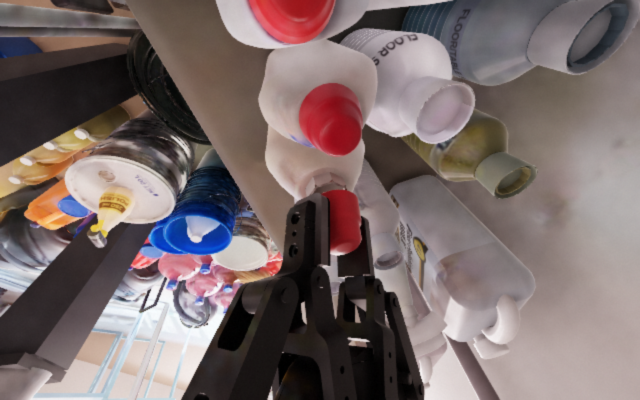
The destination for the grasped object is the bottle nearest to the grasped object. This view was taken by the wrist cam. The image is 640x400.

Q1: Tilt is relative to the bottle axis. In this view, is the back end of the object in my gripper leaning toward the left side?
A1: No
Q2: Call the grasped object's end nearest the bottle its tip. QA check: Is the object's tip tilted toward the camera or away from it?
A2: The tip is tilted 10° toward the camera.
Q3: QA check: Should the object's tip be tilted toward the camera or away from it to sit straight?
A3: The tip should be tilted 10° away from the camera.
